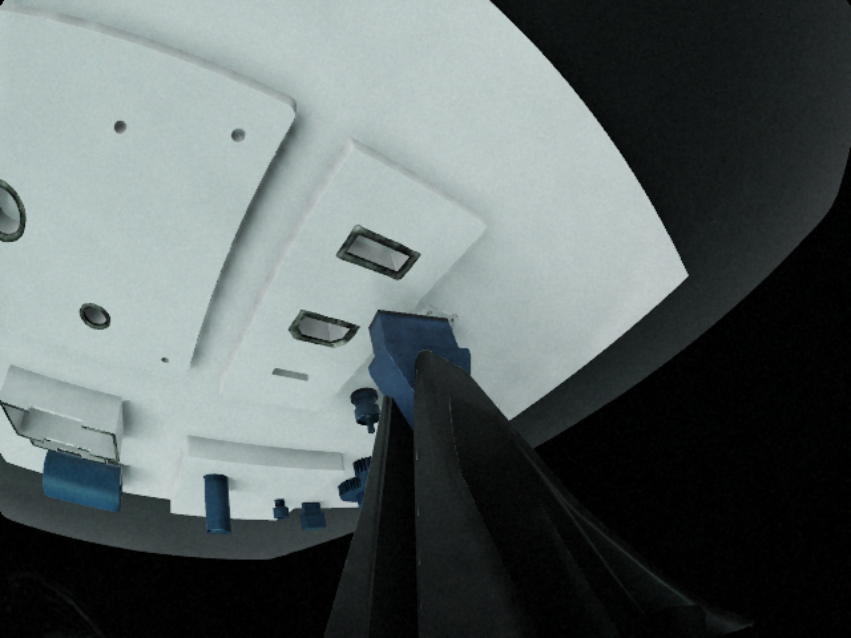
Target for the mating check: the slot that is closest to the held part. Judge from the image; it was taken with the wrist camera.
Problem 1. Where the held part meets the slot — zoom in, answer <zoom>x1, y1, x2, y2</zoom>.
<zoom>240, 170, 490, 420</zoom>
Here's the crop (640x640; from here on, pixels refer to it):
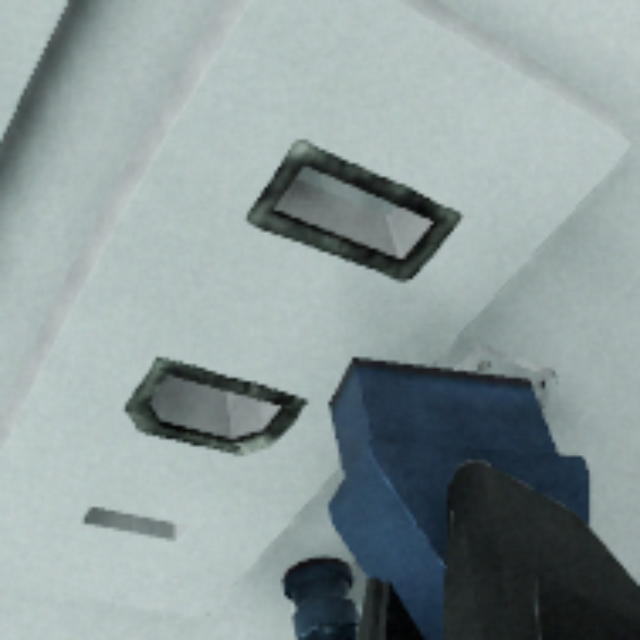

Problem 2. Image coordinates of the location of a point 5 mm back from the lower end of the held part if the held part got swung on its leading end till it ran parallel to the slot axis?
[445, 433]

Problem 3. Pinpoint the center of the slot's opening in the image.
[356, 218]

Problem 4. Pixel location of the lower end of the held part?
[431, 391]

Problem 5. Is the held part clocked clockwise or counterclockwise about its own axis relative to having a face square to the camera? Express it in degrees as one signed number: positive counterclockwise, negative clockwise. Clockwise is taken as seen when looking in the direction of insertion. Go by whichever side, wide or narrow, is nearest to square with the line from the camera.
-35.7

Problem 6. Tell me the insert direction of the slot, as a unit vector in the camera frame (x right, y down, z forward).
[-0.27, -0.74, 0.62]

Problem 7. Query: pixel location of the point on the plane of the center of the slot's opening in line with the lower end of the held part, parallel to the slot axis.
[368, 191]

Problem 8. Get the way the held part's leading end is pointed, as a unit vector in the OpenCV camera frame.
[-0.26, -0.76, 0.60]

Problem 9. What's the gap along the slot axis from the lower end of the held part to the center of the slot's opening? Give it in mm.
30.5 mm

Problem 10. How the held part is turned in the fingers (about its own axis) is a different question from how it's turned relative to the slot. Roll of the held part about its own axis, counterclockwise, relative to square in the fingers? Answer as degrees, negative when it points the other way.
11.7

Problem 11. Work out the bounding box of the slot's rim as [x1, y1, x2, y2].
[269, 164, 439, 266]

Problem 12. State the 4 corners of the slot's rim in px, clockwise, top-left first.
[304, 164], [439, 223], [404, 266], [269, 213]

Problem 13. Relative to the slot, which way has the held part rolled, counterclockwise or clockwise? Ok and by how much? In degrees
counterclockwise, 12.1°

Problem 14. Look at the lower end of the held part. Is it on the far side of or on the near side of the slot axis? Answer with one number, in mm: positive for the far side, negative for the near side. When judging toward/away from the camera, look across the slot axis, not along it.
-3.4

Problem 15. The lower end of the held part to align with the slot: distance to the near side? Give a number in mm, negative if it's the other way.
-3.4
